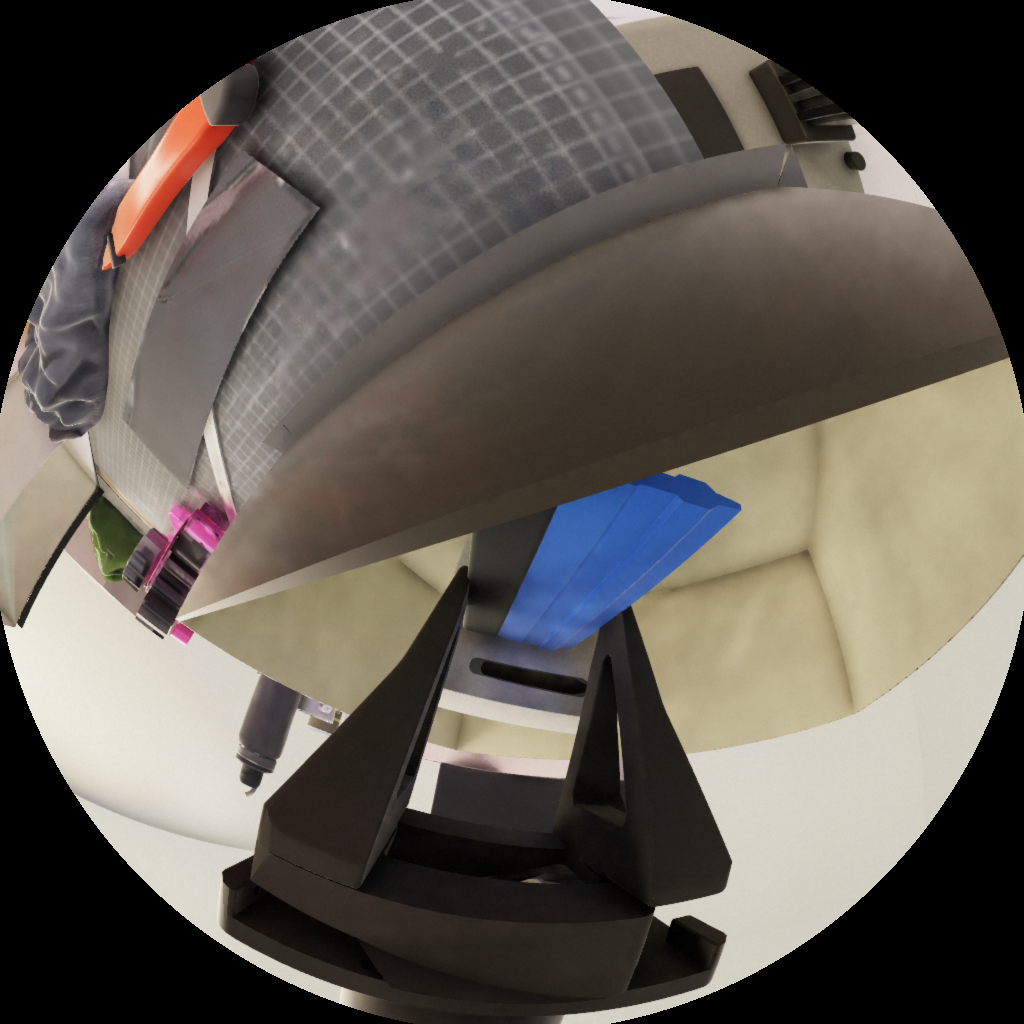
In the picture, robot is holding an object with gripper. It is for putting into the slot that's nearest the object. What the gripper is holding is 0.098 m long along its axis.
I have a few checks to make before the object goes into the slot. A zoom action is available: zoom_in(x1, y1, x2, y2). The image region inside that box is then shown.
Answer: zoom_in(270, 380, 740, 850)
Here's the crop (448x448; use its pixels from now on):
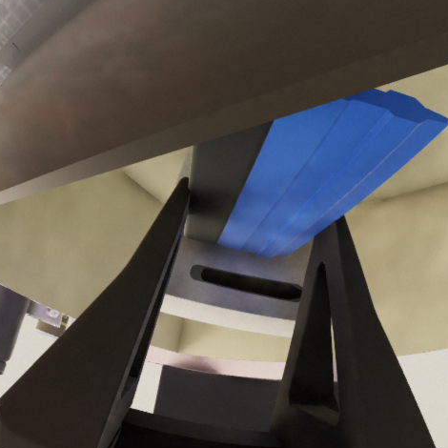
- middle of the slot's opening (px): [255, 285]
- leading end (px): [236, 244]
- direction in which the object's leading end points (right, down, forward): [-0.15, 0.54, 0.83]
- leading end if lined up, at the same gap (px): [257, 284]
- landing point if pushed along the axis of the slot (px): [234, 246]
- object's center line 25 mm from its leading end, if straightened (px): [254, 218]
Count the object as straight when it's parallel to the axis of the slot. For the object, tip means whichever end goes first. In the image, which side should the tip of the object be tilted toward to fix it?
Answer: Left
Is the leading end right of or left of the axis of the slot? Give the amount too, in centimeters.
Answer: 0.83 cm left
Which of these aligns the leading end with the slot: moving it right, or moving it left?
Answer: right
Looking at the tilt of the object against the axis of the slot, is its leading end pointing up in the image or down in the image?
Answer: up
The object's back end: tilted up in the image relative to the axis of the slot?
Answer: no
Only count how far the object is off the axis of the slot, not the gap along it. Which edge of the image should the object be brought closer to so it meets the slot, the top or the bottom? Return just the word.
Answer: bottom
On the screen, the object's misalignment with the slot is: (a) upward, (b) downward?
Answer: (a) upward
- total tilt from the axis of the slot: 9°
